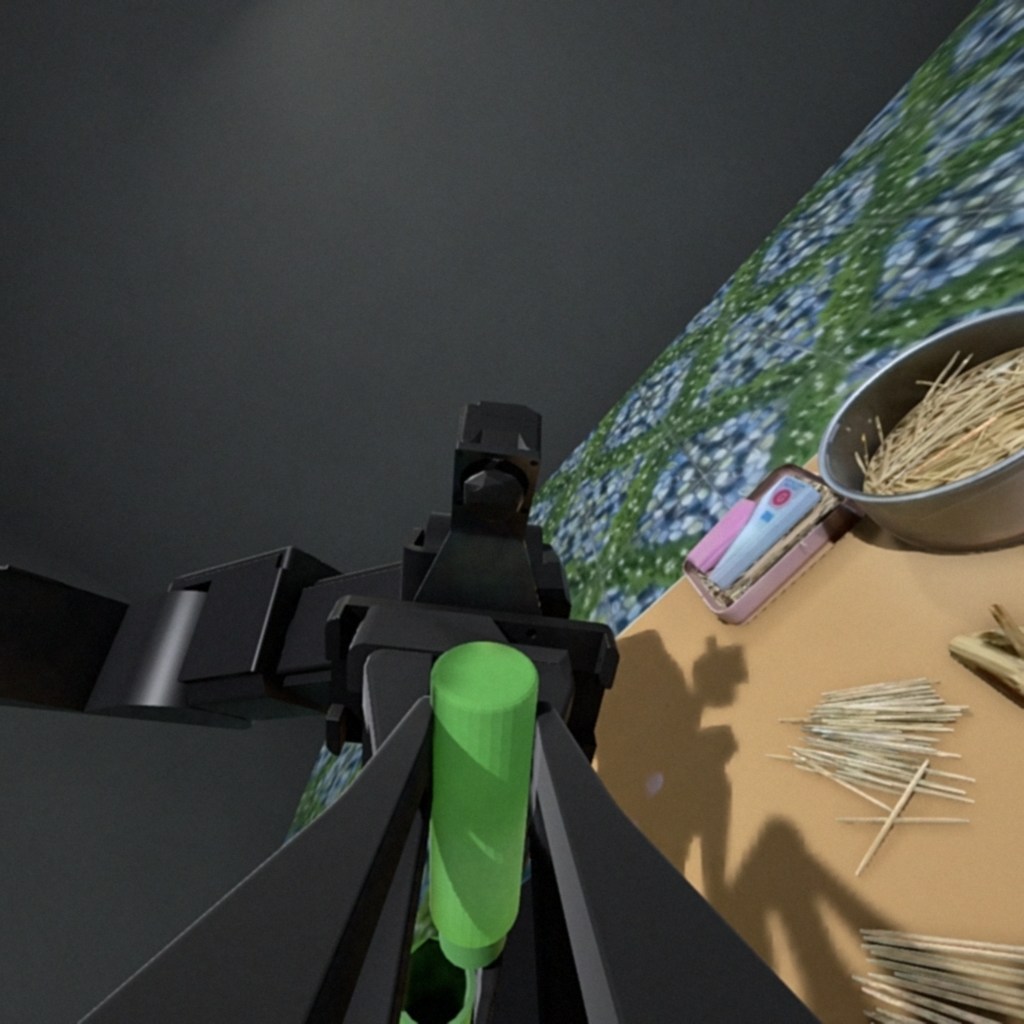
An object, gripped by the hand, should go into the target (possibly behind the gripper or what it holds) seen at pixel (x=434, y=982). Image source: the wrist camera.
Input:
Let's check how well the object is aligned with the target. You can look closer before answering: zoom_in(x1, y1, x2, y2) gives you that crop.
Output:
zoom_in(260, 684, 600, 1024)
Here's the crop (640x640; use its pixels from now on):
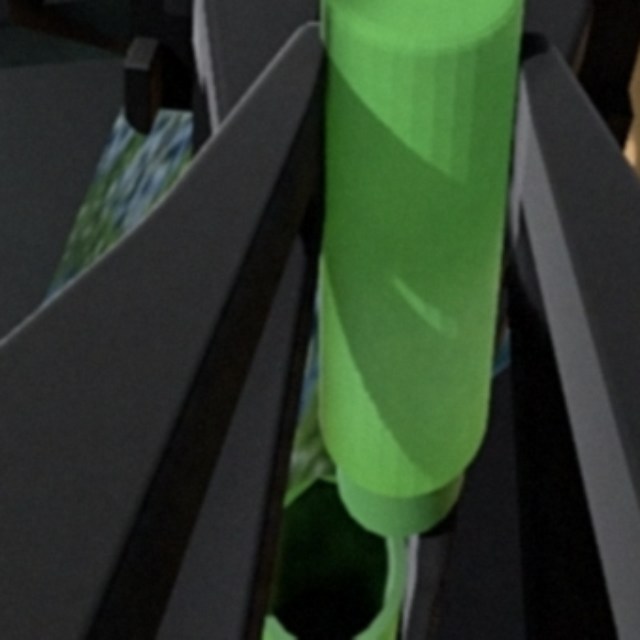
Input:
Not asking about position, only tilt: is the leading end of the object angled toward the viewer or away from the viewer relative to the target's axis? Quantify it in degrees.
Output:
Toward, 3 deg
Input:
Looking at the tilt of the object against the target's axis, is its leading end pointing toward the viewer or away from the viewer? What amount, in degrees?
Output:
Toward, 3 deg
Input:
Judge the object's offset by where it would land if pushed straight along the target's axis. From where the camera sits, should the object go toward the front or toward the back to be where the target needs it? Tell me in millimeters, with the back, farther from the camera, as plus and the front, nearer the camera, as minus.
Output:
-2.0 mm
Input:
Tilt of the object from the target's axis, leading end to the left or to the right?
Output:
Right
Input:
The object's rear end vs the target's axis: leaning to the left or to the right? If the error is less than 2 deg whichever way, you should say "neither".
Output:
Left
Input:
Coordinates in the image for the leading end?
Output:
(400, 466)
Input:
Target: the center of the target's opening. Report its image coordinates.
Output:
(329, 562)
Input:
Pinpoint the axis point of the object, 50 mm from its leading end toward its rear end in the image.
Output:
(416, 128)
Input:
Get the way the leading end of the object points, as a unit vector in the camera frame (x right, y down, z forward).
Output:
[-0.06, 0.94, 0.34]
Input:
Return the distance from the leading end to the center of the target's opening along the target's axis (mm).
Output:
17.5 mm
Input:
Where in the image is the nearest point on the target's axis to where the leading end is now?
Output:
(341, 475)
